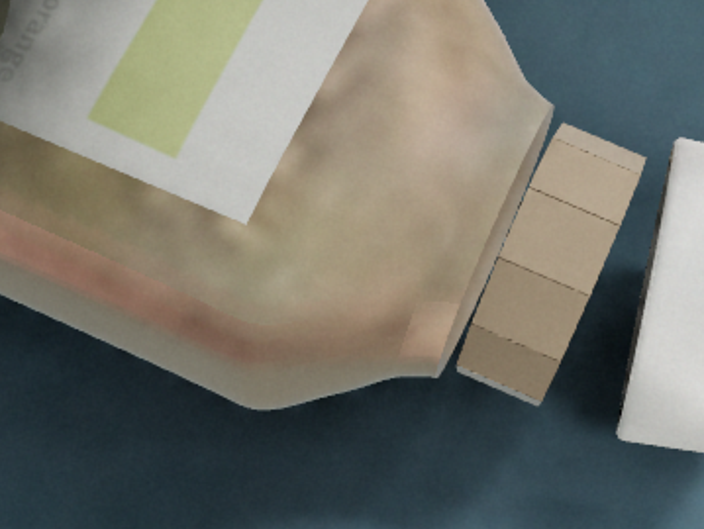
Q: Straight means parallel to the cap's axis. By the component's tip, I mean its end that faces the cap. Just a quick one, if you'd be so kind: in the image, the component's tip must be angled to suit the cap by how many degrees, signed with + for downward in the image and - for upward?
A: -12°
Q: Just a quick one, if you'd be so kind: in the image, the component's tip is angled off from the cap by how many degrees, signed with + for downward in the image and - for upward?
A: +12°
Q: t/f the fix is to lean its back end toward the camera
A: false
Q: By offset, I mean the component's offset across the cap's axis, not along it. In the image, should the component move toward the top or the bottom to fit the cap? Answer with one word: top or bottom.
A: top
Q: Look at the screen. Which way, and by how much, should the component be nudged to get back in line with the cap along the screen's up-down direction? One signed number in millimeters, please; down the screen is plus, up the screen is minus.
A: -0.7 mm
